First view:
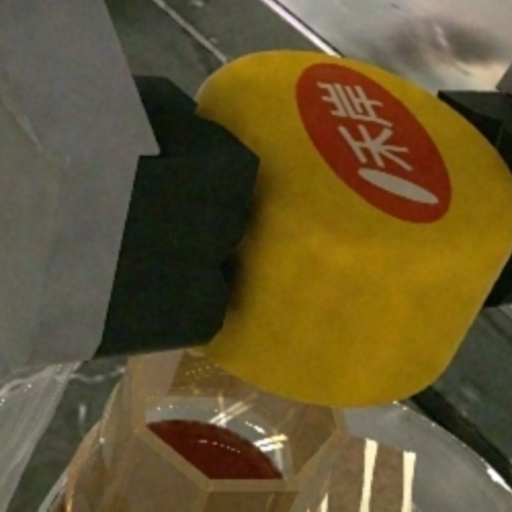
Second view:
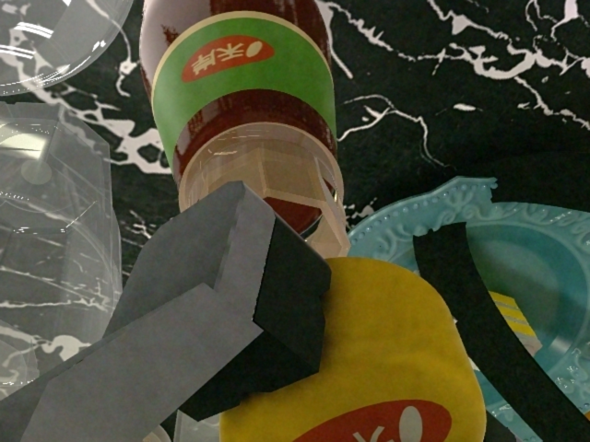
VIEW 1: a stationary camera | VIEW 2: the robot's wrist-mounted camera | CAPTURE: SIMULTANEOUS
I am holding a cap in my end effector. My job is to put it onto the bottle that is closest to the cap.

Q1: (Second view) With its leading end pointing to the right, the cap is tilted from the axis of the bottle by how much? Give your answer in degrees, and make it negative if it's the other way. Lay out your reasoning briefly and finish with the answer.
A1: Leading end at [338, 350]
10 mm back along its center line: [348, 406]
If it were straight, that would be at [354, 407]
The difference has a component of 5.5 px to the left
At about 8.23 px/mm, that's 5.5 / 8.23 = 0.7 mm
Its back end leans asin(0.7 / 10) = 4° that way, so its leading end points to the right
=> 4
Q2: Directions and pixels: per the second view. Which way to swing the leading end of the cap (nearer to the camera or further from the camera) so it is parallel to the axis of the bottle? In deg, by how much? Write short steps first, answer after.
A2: If it were straight, the cap would be seen about 45° from end-on
It's seen about 43° from end-on
Its back end leans 45 - 43 = 2° nearer to the camera, so its leading end points further from the camera
=> 2° nearer
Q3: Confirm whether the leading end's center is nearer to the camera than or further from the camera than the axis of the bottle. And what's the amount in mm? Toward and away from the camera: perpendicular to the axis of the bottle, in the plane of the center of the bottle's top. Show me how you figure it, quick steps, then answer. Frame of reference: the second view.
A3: The second view: leading end at [338, 350], bottle at [273, 255]
The first view: leading end at [305, 279], bottle at [240, 395]
Let g be the gap along the axis, d the offset away from the second view's camera, and s the offset to the right in the second view
s ≈ 6.3 mm
In the second view it looks 14.0 mm out along the axis: 0.59 g + 0.8 d - 0.04 s = 14.0
In the first view it looks 11.7 mm out along the axis: 0.66 g - 0.12 d - 0.74 s = 11.7
Solving: g = 24.7 mm, d = -0.4 mm
=> 0.4 mm nearer
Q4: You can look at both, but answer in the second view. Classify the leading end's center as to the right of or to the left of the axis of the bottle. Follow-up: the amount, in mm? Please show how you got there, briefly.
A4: Leading end at [338, 350], bottle at [273, 255]
Gap along the axis ≈ 24.6 mm
Pushed straight on, it lands at [310, 245]
Its miss has a component of 38.8 px to the right
Scale that way ≈ 6.14 px/mm
Offset = 38.8 / 6.14 = 6.3 mm
=> 6.3 mm right
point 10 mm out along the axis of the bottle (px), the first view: [266, 333]
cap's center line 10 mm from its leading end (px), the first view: [343, 197]
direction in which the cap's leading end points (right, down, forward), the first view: [-0.39, 0.82, 0.41]
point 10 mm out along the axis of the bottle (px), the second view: [280, 294]
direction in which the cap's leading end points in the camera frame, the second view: [-0.06, -0.53, 0.85]
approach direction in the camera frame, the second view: [-0.14, -0.54, 0.83]
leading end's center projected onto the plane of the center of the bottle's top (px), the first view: [234, 442]
